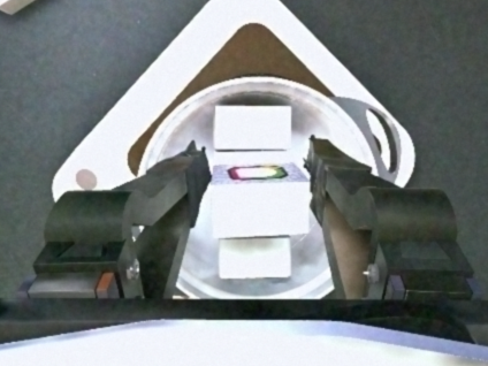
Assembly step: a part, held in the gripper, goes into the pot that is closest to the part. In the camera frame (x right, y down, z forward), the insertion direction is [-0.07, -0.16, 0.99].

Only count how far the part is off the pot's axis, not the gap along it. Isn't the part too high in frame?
Yes
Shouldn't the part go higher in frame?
No
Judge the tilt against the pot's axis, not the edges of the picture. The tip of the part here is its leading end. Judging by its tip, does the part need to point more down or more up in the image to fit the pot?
down
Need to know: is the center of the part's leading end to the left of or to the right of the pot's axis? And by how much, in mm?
Left, 2.8 mm
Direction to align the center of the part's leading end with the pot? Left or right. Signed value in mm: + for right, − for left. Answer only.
2.8
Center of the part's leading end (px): (254, 186)
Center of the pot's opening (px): (259, 201)
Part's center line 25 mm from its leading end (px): (259, 201)
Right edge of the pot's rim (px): (375, 199)
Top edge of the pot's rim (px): (260, 80)
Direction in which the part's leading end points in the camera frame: [-0.09, -0.24, 0.97]
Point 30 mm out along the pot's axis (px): (265, 215)
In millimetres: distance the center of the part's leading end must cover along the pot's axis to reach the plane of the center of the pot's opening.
Unclear from nearly end-on: about 0 to 20 mm. A look from the side would help.
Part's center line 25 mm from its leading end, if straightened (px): (258, 196)
